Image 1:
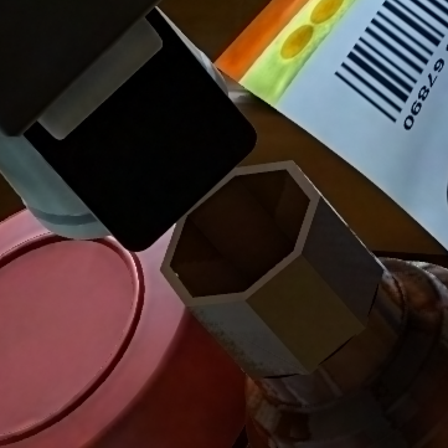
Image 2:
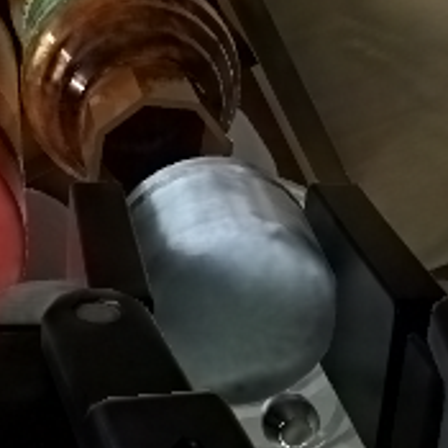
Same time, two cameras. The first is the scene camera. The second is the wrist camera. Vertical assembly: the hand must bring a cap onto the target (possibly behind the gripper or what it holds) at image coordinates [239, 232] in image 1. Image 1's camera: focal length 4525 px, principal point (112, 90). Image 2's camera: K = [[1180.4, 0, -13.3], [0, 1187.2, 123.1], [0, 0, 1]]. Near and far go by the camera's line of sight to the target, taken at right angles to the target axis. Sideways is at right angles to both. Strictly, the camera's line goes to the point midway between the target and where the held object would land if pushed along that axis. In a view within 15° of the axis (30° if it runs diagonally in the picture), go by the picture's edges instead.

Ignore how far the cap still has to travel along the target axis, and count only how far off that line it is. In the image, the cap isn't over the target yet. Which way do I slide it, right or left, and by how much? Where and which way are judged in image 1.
Right, 3 mm
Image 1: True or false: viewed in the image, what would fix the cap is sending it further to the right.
True
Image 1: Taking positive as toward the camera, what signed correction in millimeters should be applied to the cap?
-4 mm
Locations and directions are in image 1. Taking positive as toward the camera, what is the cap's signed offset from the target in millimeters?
+4 mm
